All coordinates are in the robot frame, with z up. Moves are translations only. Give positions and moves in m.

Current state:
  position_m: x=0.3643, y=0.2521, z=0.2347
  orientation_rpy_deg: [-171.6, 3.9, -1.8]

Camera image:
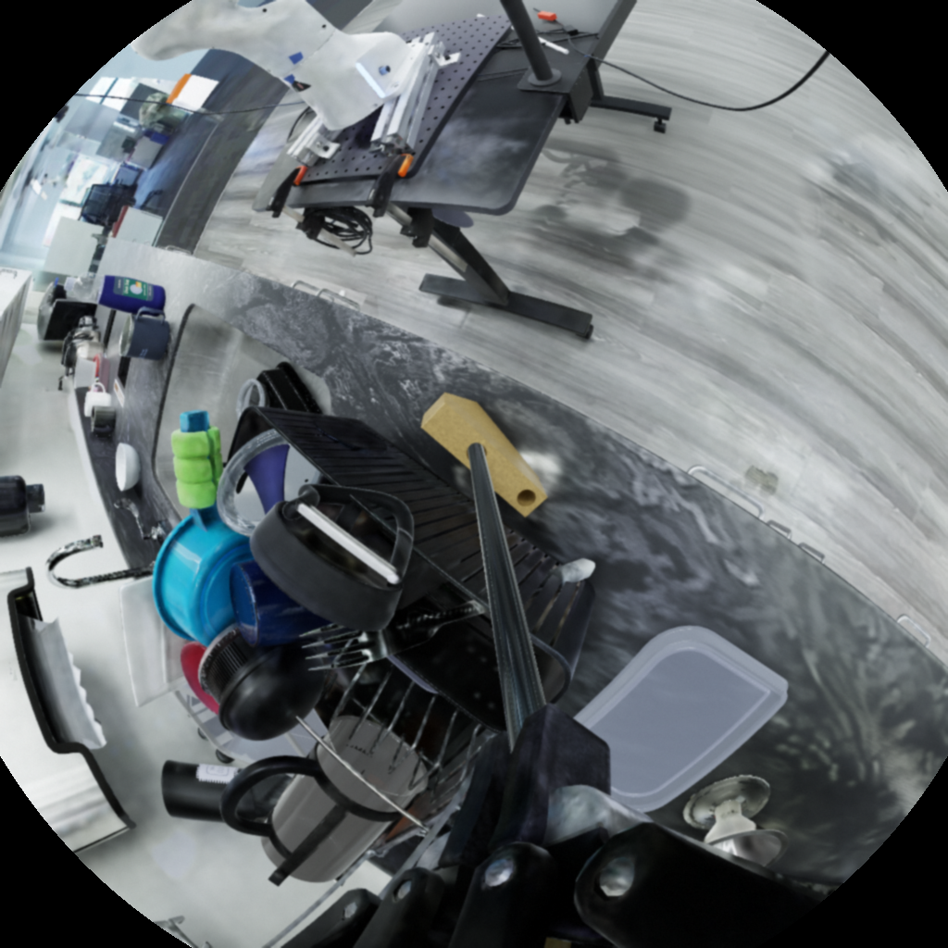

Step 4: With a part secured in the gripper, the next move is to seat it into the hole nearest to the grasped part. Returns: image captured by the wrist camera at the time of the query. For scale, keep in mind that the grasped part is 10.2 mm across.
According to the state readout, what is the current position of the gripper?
x=0.3643, y=0.2521, z=0.2347

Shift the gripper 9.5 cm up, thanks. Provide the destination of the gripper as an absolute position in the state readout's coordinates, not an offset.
x=0.3643, y=0.2521, z=0.3297
